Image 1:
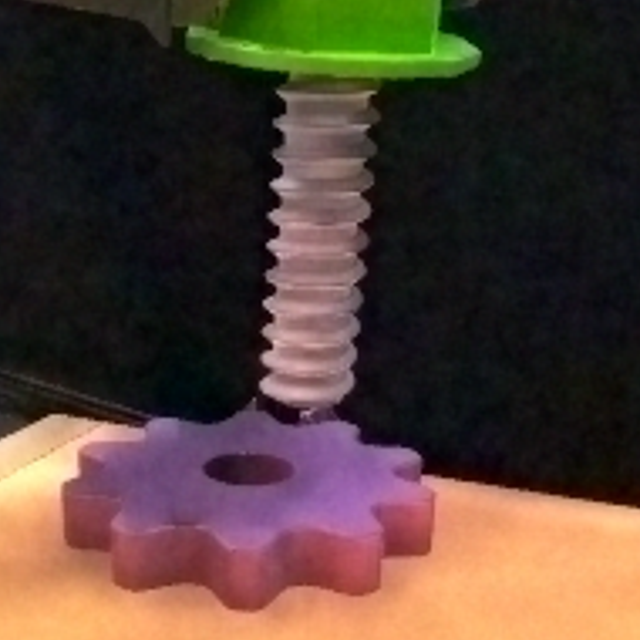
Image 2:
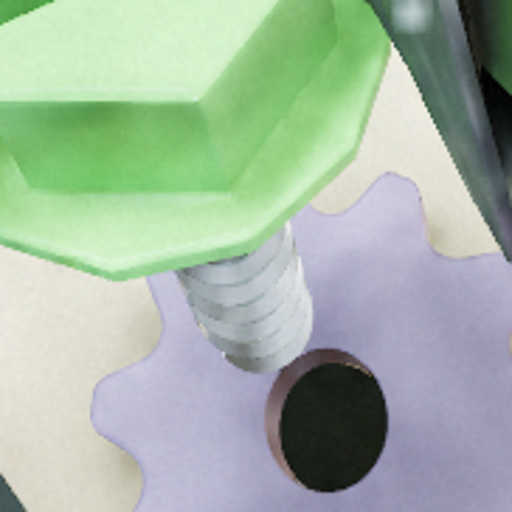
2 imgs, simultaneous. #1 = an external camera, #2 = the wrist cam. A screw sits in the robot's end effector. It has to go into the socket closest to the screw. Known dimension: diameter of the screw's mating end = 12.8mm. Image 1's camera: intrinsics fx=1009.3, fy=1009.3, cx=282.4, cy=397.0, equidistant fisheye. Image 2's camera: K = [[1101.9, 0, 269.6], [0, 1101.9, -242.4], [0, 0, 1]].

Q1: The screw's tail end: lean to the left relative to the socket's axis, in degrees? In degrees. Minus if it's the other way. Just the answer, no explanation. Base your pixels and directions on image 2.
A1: -3
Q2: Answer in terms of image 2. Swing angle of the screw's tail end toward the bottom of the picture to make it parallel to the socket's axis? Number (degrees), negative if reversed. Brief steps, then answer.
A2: Leading end at (262, 318)
50 mm back along its center line: (161, 29)
If it were straight, that would be at (112, 163)
The difference has a component of 137.1 px toward the top of the picture
At about 13.72 px/mm, that's 137.1 / 13.72 = 10.0 mm
Its tail end leans asin(10.0 / 50) = 12° that way, so its leading end points toward the bottom of the picture
Final answer: 12
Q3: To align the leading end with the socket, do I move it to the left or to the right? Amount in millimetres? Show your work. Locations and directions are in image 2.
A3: Leading end at (262, 318), socket at (325, 417)
Gap along the axis ≈ 12.8 mm
Pushed straight in, it lands at (285, 342)
Its miss has a component of 38.8 px to the left
Scale that way ≈ 8.97 px/mm
Offset = 38.8 / 8.97 = 4.3 mm
Final answer: Right, 4.3 mm
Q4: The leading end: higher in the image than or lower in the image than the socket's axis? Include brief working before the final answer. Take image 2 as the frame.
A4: Leading end at (262, 318), socket at (325, 417)
Gap along the axis ≈ 12.8 mm
Pushed straight in, it lands at (285, 342)
Its miss has a component of 77.0 px toward the top of the picture
Scale that way ≈ 10.33 px/mm
Offset = 77.0 / 10.33 = 7.5 mm
Final answer: Higher
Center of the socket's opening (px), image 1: (249, 468)
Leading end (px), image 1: (300, 395)
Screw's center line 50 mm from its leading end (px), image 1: (326, 20)
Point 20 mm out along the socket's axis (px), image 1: (251, 332)
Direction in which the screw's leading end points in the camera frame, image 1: [-0.06, 0.87, 0.48]
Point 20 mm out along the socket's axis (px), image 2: (291, 387)
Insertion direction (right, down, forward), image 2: [0.20, 0.60, 0.77]
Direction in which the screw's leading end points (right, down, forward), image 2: [0.14, 0.75, 0.64]
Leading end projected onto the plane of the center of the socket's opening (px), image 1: (297, 482)
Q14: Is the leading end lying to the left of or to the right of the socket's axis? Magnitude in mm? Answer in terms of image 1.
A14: Right, 6.9 mm
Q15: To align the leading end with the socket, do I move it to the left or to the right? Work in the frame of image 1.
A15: Left
